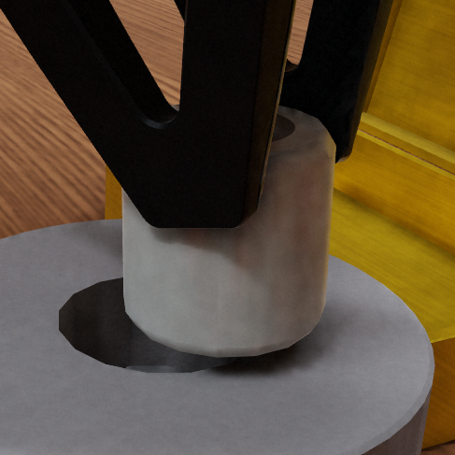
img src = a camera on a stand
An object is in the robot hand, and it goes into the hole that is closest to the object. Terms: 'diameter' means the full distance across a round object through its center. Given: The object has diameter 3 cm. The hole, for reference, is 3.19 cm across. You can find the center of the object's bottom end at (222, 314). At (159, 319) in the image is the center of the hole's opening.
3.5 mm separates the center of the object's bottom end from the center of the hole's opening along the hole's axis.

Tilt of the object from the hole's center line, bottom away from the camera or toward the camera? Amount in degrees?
Toward, 0.8°
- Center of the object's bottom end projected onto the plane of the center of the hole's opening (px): (221, 334)
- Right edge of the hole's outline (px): (263, 326)
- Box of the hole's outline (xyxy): [58, 275, 263, 372]

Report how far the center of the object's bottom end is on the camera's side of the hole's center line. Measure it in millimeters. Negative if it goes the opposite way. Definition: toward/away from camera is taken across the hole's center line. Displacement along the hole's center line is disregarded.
3.4

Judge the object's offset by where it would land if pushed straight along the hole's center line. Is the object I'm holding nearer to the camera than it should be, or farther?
It's nearer than it should be.
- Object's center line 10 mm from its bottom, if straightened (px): (226, 254)
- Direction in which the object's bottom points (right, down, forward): [0.02, 0.92, 0.38]
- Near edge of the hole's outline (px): (153, 373)

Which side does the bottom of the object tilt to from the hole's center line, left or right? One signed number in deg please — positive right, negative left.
2.3

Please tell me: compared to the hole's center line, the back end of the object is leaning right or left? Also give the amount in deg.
Left, 2.3°
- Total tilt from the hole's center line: 2.4°
